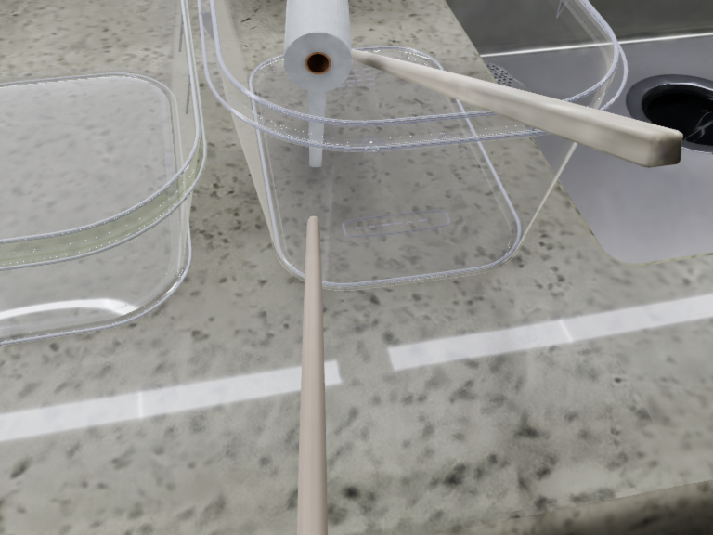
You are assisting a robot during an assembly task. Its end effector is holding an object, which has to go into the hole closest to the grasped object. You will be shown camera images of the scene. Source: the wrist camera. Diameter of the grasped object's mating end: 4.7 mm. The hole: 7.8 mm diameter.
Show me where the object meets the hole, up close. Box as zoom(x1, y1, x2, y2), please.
zoom(180, 0, 520, 340)
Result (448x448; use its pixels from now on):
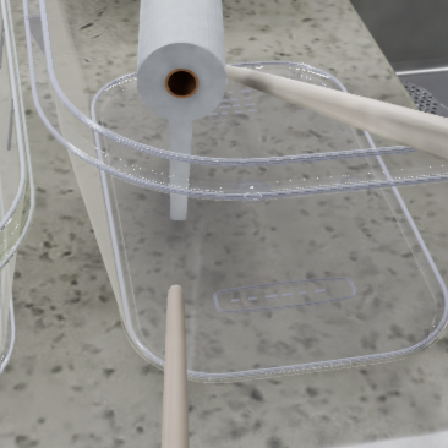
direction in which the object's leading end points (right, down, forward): [-0.04, -0.72, 0.69]
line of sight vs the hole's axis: 31°
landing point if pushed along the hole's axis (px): (175, 76)

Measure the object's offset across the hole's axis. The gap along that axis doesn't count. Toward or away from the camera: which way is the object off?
Toward the camera

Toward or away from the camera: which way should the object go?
Away from the camera
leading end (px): (175, 287)
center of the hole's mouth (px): (181, 83)
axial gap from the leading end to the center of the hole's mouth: 84.8 mm
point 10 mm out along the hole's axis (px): (182, 103)
